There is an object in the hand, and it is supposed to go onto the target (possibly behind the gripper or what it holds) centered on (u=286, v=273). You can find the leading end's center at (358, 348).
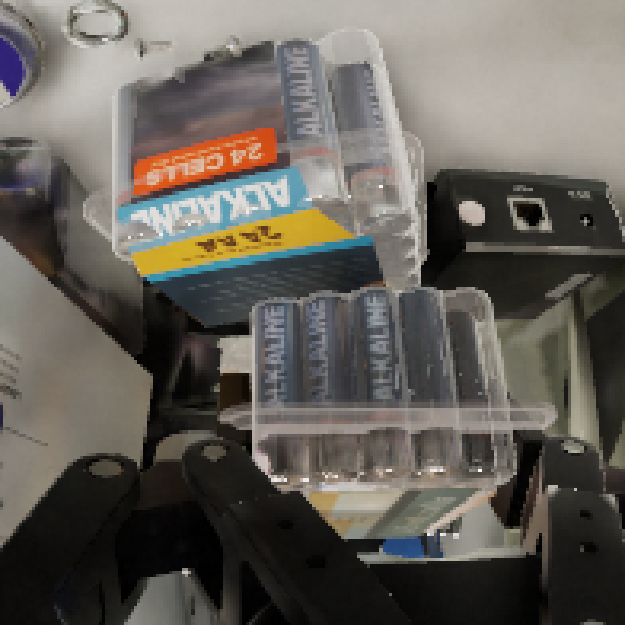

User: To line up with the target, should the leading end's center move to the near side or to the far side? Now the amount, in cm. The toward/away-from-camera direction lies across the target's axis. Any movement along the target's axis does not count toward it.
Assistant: Unclear from this view: somewhere between 0.40 cm to the near side and 0.60 cm to the far side. I'd look again from closer, or from another side.
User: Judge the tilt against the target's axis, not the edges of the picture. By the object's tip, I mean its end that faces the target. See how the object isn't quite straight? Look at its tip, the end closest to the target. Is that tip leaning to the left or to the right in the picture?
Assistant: Right
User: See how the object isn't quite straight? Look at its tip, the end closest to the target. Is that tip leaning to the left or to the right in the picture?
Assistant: Right
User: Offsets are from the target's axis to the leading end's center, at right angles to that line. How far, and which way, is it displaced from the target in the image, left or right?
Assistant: 16.4 mm right
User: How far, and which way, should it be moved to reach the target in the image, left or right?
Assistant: 16.4 mm left
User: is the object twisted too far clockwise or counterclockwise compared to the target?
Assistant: clockwise
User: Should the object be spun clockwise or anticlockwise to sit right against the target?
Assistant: anticlockwise
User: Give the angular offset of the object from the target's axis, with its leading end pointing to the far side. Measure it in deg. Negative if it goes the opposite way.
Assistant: 10
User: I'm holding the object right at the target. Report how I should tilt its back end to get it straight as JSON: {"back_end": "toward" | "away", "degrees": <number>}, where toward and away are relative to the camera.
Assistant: {"back_end": "away", "degrees": 10}
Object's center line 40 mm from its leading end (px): (368, 500)
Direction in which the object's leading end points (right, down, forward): [-0.01, -0.94, 0.33]
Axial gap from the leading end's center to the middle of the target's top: 2.39 cm
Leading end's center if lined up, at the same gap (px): (296, 357)
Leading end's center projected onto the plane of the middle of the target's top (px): (346, 264)
